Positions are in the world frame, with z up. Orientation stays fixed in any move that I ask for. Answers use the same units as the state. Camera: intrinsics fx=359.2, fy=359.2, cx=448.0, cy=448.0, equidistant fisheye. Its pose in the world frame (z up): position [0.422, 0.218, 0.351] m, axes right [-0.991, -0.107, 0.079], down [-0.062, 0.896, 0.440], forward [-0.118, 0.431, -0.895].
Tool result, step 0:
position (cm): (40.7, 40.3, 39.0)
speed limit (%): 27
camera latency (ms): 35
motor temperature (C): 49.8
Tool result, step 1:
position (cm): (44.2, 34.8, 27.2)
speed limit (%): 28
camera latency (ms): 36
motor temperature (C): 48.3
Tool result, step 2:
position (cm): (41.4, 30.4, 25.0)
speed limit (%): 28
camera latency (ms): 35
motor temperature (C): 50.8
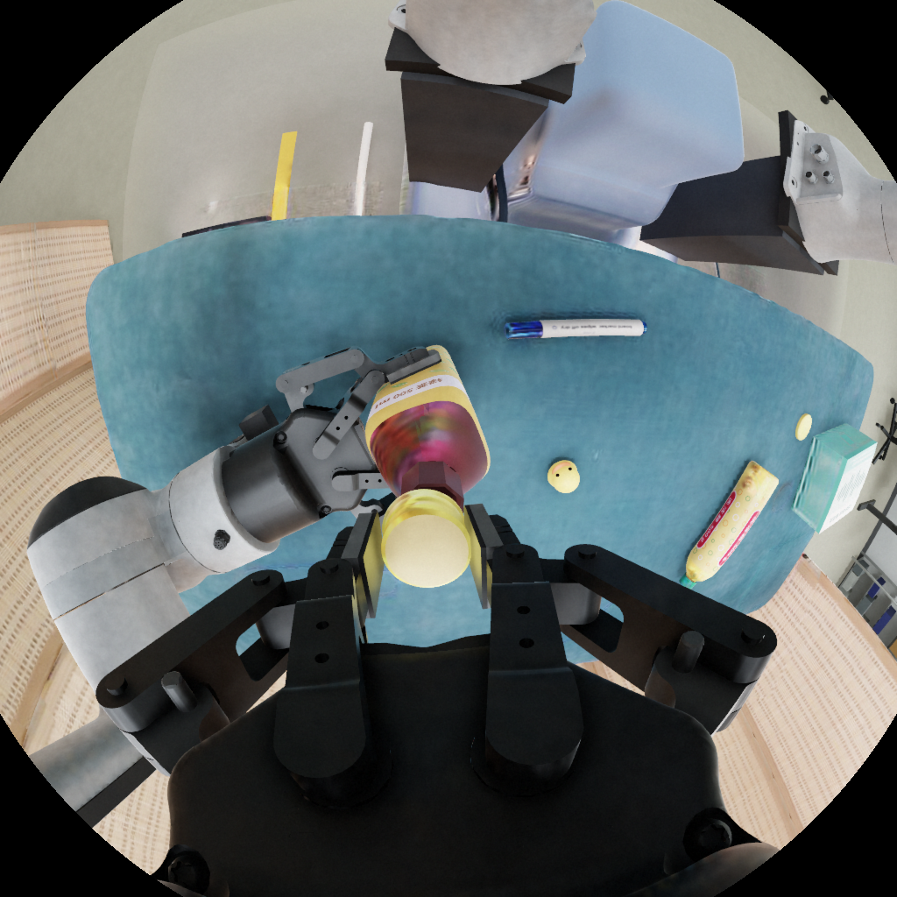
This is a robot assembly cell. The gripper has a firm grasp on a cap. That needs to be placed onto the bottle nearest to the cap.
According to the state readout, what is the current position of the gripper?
(41.4, 30.4, 25.0)
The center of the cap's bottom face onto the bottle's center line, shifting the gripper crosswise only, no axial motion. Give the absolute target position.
(41.1, 30.1, 25.0)
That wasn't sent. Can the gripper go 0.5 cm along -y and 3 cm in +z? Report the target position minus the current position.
(0.0, -0.5, 3.0)
